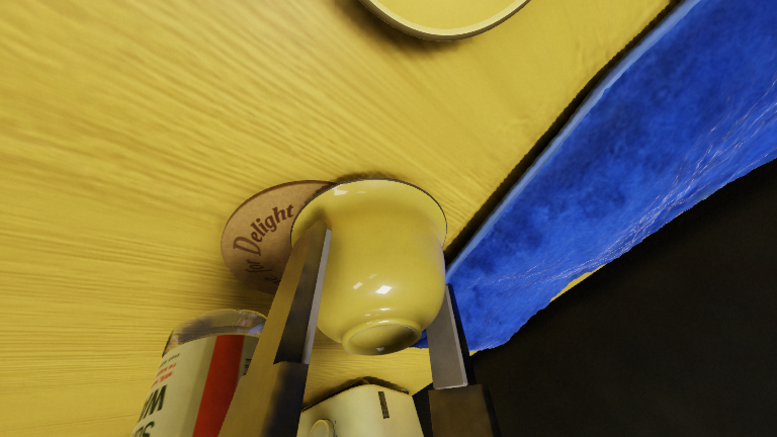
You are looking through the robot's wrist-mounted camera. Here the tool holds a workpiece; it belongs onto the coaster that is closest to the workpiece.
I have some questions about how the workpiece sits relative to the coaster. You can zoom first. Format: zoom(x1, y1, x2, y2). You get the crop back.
zoom(160, 37, 560, 437)
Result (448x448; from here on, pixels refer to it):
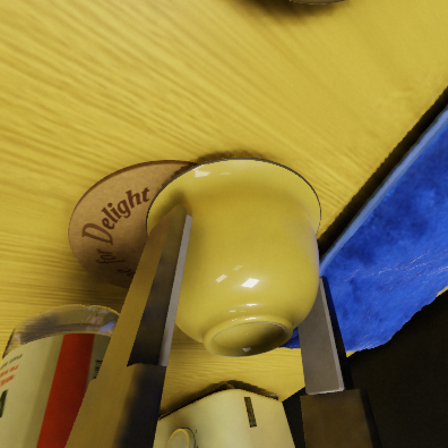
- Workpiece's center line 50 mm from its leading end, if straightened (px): [267, 319]
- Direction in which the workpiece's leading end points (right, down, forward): [-0.14, -0.66, 0.74]
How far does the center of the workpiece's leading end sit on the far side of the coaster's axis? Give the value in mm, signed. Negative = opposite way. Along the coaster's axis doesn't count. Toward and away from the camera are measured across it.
-6.5
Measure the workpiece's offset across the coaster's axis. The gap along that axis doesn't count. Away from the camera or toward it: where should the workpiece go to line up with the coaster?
Away from it
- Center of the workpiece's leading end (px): [237, 230]
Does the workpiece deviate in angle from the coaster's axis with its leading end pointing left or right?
Right
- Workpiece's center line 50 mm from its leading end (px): [247, 324]
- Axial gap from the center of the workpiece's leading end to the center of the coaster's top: 9.8 mm
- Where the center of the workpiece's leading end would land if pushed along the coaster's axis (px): [232, 218]
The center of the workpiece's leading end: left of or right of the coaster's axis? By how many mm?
Right, 34.4 mm
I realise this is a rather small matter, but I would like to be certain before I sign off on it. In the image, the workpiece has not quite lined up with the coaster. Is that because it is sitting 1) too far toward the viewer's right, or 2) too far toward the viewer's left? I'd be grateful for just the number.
1
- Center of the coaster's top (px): [172, 239]
